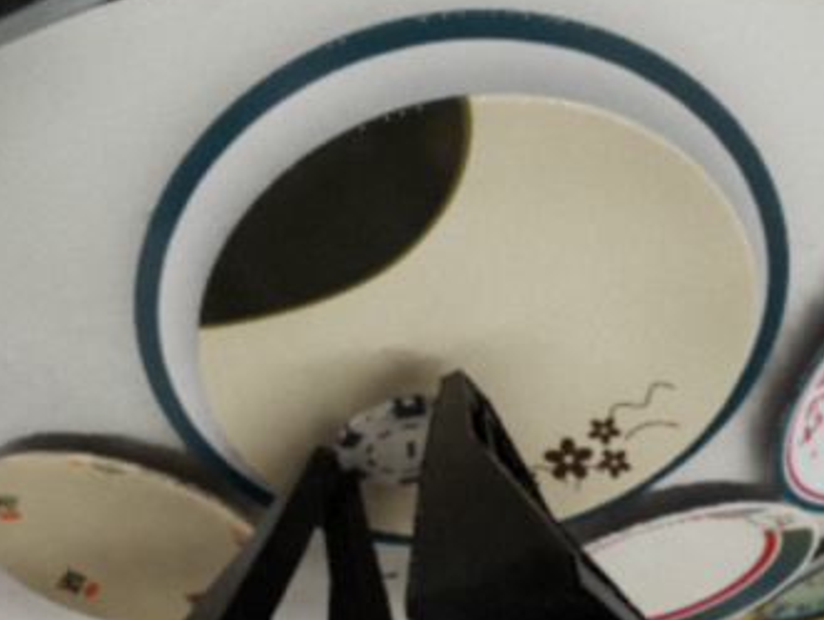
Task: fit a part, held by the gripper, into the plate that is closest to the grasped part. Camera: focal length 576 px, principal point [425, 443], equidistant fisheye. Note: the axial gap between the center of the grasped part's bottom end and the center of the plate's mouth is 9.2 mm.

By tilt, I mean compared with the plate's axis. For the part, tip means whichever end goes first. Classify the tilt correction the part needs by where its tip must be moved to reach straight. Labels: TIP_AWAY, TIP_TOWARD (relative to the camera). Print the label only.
TIP_AWAY
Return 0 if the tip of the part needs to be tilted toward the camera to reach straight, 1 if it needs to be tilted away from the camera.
1
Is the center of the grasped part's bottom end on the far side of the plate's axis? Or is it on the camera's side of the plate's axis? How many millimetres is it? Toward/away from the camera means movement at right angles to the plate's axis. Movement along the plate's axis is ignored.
far side, 7 mm
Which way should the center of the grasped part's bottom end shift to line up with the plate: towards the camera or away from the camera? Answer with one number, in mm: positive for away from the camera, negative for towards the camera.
-7
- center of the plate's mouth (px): [492, 384]
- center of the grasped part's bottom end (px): [408, 439]
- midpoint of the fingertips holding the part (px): [394, 428]
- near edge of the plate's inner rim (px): [471, 106]
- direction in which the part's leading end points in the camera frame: [-0.18, -0.84, 0.51]
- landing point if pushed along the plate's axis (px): [407, 414]
